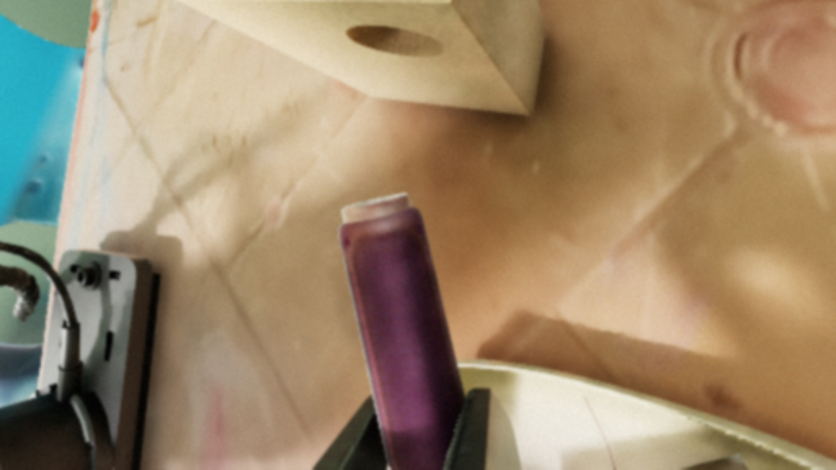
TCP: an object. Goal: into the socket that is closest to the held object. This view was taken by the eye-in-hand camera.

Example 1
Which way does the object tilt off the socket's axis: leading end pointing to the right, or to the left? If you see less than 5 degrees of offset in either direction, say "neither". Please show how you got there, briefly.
Leading end at [374, 200]
50 mm back along its center line: [425, 422]
If it were straight, that would be at [333, 423]
The difference has a component of 90.3 px to the right
At about 4.51 px/mm, that's 90.3 / 4.51 = 20.0 mm
Its tail end leans asin(20.0 / 50) = 24° that way, so its leading end points to the left
=> left
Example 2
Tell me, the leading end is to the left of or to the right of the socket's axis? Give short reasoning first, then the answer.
Leading end at [374, 200], socket at [395, 42]
Gap along the axis ≈ 38.0 mm
Pushed straight in, it lands at [403, 43]
Its miss has a component of 8.3 px to the right
Scale that way ≈ 4.16 px/mm
Offset = 8.3 / 4.16 = 2.0 mm
=> right
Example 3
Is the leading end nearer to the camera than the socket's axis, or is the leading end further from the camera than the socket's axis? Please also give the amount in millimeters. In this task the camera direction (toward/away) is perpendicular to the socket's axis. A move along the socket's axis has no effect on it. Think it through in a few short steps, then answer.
Leading end at [374, 200], socket at [395, 42]
Gap along the axis ≈ 38.0 mm
Pushed straight in, it lands at [403, 43]
Its miss has a component of 0.1 px further from the camera
Scale that way ≈ 1.07 px/mm
Offset = 0.1 / 1.07 = 0.1 mm
=> further, 0.1 mm
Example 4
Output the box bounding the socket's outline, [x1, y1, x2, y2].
[346, 25, 445, 56]
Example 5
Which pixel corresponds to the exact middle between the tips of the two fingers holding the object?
[436, 405]
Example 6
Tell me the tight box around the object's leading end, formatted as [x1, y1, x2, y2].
[340, 192, 408, 209]
